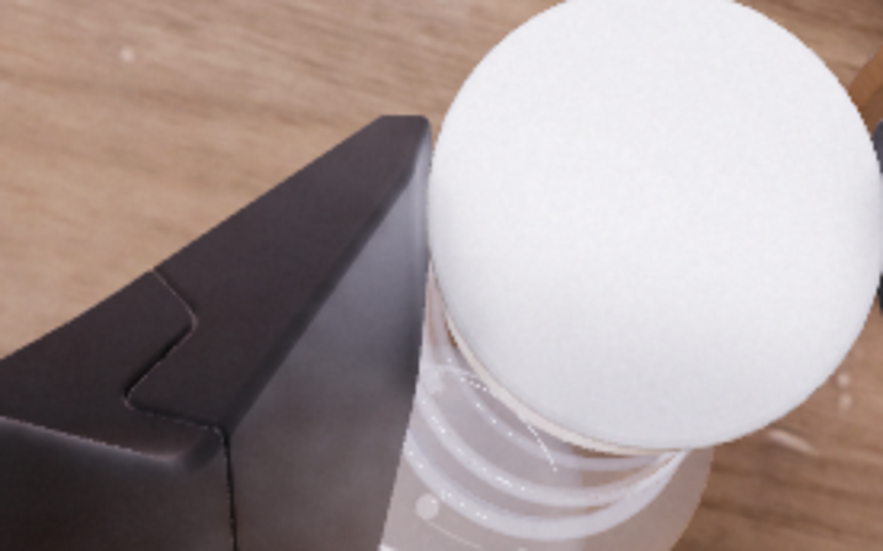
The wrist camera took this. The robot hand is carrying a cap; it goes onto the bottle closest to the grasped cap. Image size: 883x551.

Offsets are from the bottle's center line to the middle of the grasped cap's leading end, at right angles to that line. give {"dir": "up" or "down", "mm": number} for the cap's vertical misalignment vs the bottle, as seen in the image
{"dir": "up", "mm": 2.8}
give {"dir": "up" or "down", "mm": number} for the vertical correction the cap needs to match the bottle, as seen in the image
{"dir": "down", "mm": 2.8}
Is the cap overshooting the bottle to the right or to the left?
right
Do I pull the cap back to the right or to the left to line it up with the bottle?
left
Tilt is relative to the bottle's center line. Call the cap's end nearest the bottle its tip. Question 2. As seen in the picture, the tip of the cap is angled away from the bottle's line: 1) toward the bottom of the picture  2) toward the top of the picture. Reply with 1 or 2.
2
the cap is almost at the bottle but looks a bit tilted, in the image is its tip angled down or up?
its tip is angled up.
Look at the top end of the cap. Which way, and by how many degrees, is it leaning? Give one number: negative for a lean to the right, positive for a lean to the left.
+13°
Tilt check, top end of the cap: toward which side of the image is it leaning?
Left
